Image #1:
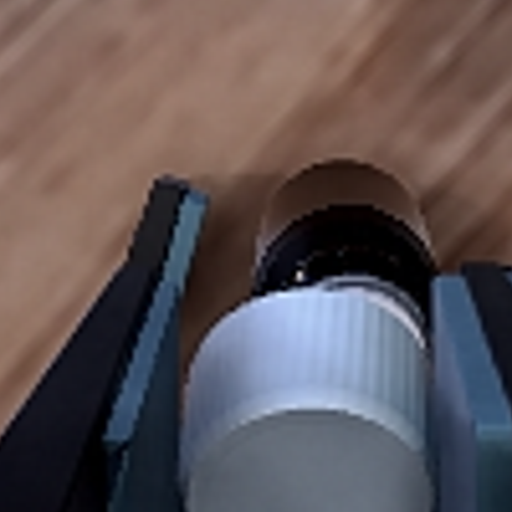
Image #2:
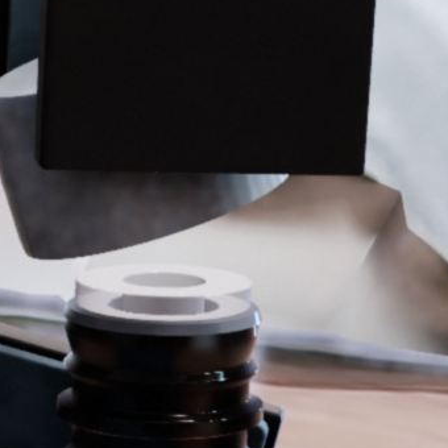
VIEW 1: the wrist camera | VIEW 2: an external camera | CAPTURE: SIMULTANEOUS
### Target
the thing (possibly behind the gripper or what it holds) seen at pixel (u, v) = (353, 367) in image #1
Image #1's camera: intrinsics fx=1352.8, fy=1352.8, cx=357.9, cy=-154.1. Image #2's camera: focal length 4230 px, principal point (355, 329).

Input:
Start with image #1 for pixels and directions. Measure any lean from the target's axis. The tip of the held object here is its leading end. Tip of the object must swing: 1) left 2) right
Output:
1
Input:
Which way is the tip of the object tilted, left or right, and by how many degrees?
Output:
Right, 2 degrees
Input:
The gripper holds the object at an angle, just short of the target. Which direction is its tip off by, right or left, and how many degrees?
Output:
Right, 2 degrees
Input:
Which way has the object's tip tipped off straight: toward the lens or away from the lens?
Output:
Toward the lens, by 19°.
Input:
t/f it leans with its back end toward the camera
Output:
false
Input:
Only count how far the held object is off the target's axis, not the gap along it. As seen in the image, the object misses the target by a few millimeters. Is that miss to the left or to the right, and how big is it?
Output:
To the left, 5.0 mm
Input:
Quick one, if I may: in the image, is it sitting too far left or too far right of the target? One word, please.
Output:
left
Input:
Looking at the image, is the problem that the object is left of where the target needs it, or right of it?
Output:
It's left of it.
